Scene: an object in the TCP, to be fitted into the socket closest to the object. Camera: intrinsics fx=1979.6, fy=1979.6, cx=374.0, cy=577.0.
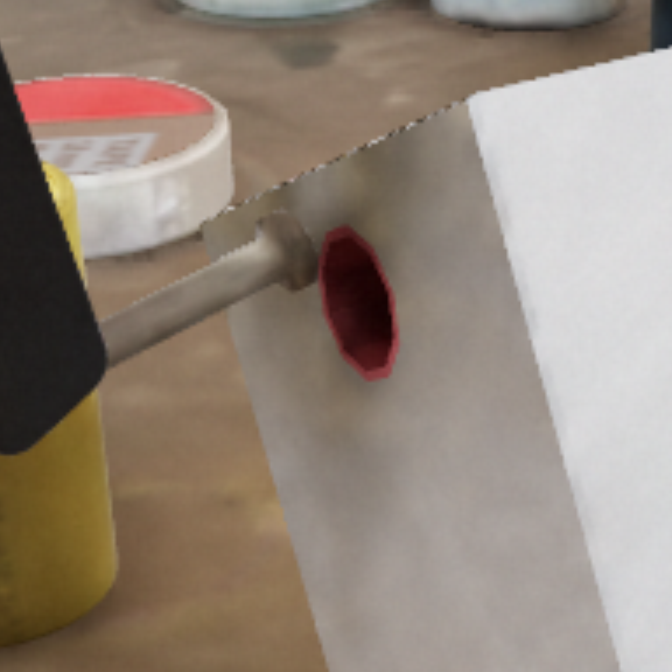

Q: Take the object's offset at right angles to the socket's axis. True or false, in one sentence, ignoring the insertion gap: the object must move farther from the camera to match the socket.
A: False, it must not move farther from the camera.
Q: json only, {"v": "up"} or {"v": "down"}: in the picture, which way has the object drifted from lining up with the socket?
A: {"v": "up"}
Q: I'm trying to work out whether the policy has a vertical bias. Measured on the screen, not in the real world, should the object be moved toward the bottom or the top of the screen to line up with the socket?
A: Bottom
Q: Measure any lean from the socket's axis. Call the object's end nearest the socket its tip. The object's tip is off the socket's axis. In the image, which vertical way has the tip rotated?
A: Up
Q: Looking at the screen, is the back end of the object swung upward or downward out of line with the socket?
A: downward
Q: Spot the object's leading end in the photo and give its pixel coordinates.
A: [302, 243]
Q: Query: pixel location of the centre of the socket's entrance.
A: [357, 304]
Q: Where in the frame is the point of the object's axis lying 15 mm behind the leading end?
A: [151, 320]
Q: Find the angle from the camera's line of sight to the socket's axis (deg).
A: 63 deg
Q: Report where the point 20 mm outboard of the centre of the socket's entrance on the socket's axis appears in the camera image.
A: [140, 365]
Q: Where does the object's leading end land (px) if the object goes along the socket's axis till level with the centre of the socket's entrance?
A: [333, 234]
